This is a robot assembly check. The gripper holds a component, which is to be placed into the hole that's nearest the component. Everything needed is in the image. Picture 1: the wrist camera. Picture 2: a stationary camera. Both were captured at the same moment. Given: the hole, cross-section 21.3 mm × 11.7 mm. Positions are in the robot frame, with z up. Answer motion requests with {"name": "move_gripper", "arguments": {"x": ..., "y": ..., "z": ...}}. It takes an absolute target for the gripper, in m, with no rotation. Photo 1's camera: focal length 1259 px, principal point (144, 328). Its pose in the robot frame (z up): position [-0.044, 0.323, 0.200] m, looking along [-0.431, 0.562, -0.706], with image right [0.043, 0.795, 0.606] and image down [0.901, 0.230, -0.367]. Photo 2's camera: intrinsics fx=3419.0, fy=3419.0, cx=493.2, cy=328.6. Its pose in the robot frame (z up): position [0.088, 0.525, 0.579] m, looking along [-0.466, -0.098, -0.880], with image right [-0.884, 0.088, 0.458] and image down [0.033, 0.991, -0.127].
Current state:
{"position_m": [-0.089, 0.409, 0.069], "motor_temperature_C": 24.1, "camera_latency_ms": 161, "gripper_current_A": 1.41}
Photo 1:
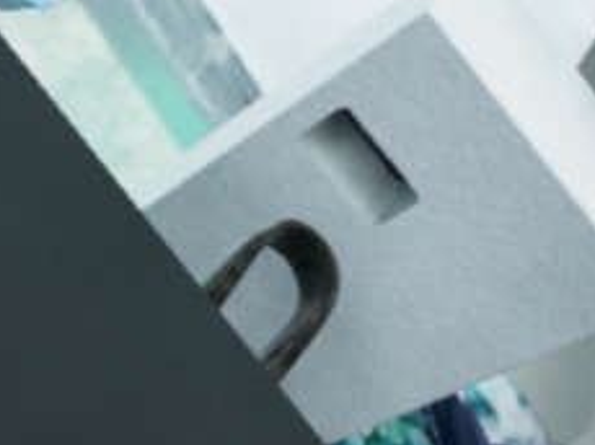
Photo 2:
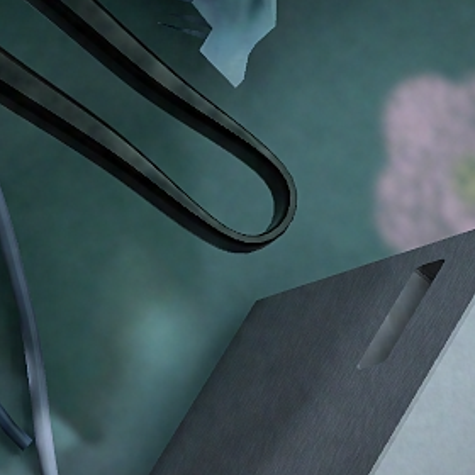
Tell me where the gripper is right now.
[-0.089, 0.409, 0.069]
